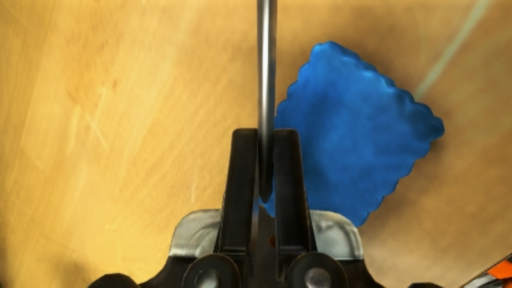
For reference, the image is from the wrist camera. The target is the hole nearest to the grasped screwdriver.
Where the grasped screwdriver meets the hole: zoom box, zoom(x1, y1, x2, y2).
zoom(130, 98, 320, 288)
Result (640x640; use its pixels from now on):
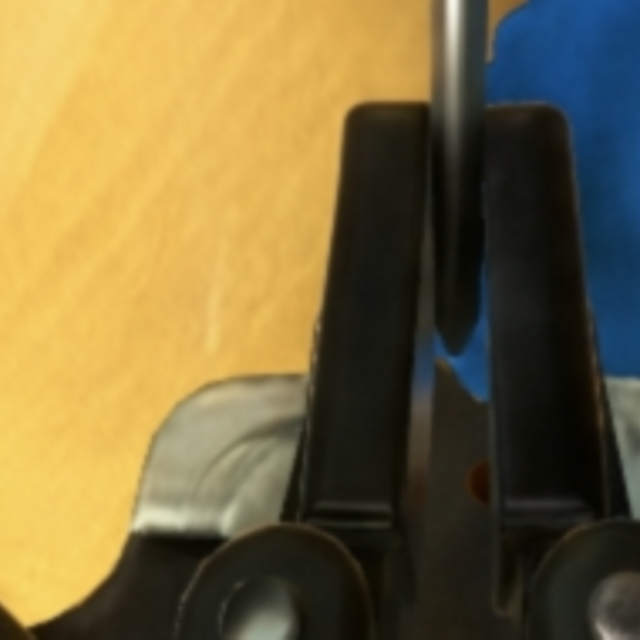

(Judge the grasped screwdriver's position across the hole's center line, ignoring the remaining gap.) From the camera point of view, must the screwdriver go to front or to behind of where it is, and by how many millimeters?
To behind, 4.4 mm

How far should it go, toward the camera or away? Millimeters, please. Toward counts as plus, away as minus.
-4.4 mm

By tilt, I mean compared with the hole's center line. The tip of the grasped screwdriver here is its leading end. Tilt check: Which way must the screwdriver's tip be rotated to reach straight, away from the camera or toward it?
The tip must be rotated 6° away from the camera.

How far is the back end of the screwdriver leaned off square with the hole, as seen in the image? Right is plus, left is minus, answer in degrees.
-2°

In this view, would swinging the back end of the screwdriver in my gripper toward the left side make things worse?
Yes
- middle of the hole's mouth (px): [496, 482]
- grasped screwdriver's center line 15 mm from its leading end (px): [453, 224]
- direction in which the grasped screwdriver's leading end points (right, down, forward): [0.03, 0.85, 0.53]
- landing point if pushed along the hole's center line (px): [453, 513]
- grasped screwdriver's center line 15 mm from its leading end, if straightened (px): [457, 236]
